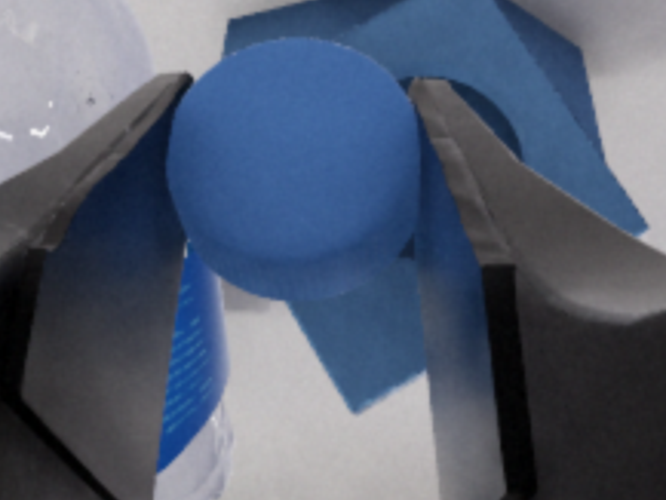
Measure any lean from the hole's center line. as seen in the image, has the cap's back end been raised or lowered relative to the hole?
it's been raised.
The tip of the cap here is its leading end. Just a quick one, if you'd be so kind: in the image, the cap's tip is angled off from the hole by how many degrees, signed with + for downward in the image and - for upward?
+13°
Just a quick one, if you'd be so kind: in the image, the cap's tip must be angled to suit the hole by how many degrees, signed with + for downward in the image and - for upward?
-13°
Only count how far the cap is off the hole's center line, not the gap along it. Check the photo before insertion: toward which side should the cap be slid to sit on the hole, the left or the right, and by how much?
The right, 17.9 mm
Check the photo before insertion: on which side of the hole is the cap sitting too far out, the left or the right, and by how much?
The left, 17.9 mm
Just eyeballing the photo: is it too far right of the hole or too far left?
It's too far left.
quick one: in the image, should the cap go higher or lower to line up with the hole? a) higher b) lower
a
